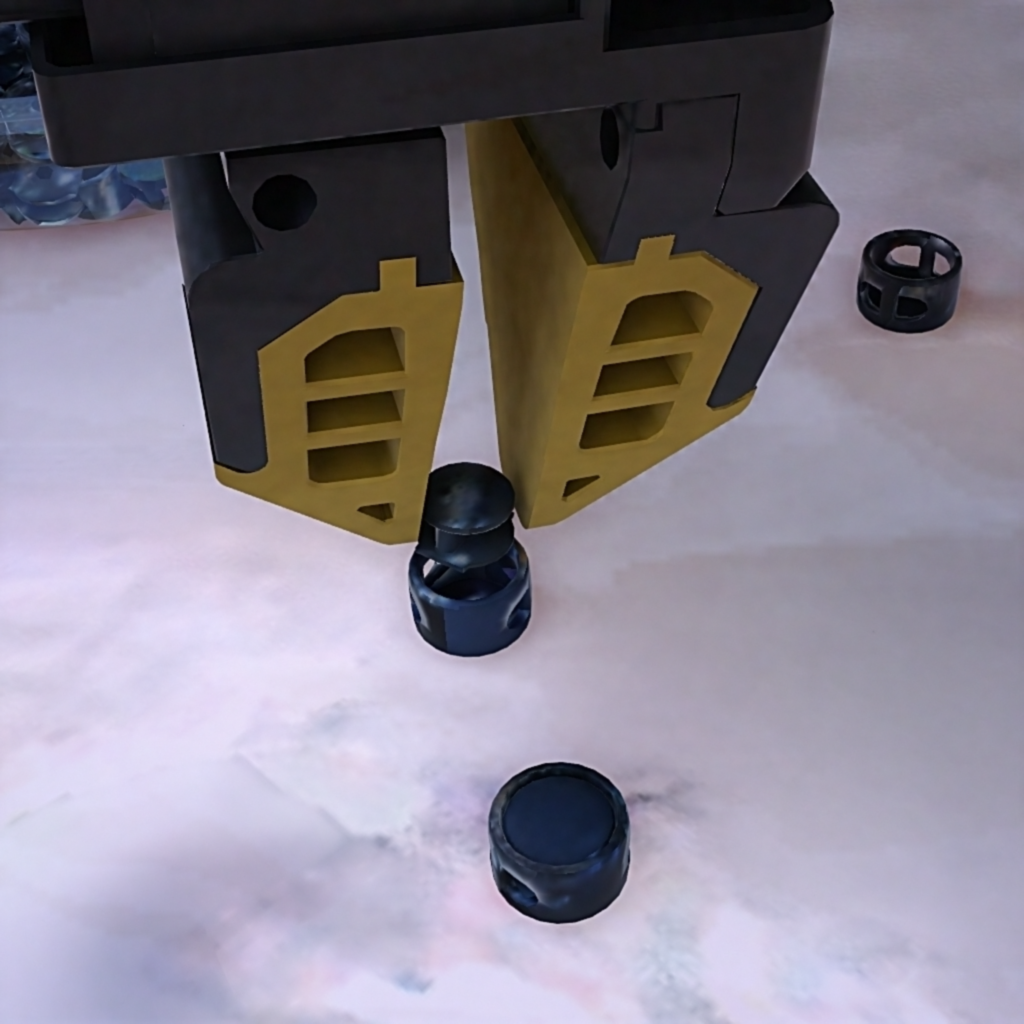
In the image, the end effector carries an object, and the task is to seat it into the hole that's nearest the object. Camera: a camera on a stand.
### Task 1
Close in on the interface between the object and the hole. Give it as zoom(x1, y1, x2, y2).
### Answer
zoom(370, 460, 550, 640)
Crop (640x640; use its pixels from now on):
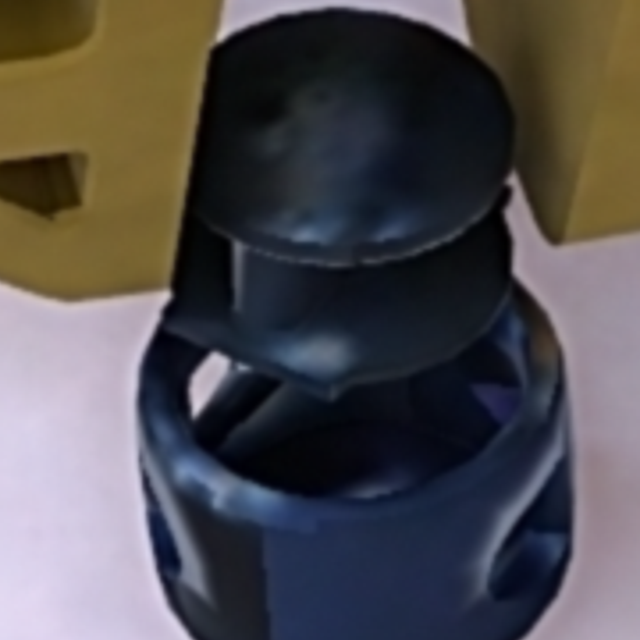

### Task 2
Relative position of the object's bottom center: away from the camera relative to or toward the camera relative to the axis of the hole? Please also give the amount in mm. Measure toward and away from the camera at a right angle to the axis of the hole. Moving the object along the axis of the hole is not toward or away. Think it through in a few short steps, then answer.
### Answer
Bottom at (339, 268), hole at (349, 366)
Gap along the axis ≈ 2.2 mm
Pushed straight in, it lands at (342, 309)
Its miss has a component of 56.7 px away from the camera
Scale that way ≈ 18.44 px/mm
Offset = 56.7 / 18.44 = 3.1 mm
Answer: Away, 3.1 mm

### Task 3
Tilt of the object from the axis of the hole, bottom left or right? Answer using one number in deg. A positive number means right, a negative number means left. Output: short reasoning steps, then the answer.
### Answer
Bottom at (339, 268)
10 mm back along its center line: (339, 67)
If it were straight, that would be at (321, 70)
The difference has a component of 18.4 px right
At about 27.34 px/mm, that's 18.4 / 27.34 = 0.7 mm
Its top leans asin(0.7 / 10) = 4° that way, so its bottom points left
Answer: -4

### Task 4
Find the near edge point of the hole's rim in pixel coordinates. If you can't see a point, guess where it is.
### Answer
(360, 493)

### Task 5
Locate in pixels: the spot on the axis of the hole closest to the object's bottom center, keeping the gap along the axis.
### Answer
(345, 324)
